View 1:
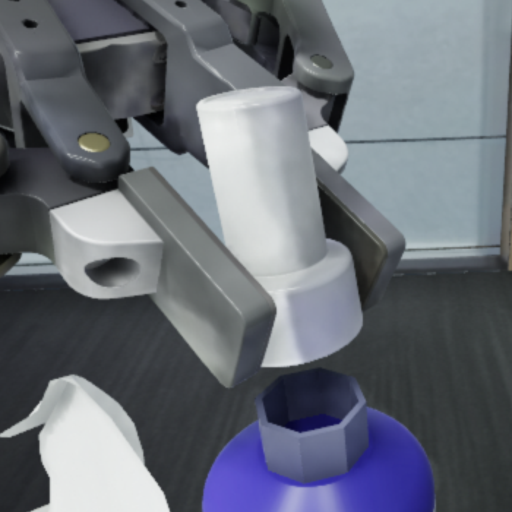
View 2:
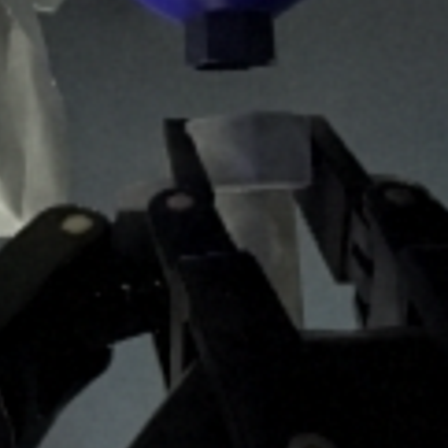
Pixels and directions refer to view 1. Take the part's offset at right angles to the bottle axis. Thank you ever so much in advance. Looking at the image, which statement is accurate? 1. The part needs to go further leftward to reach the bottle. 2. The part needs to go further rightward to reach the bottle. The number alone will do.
2
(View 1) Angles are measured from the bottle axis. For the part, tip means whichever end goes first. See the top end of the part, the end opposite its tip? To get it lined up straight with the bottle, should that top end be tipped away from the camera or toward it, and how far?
Toward the camera, 4 degrees.
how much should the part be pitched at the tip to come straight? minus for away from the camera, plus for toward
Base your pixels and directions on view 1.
-4°
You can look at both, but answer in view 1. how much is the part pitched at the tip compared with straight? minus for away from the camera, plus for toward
+4°
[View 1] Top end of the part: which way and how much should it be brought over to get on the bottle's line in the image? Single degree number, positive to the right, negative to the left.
3°
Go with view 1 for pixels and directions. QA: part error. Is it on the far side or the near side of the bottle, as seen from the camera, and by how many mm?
Far side, 5.2 mm
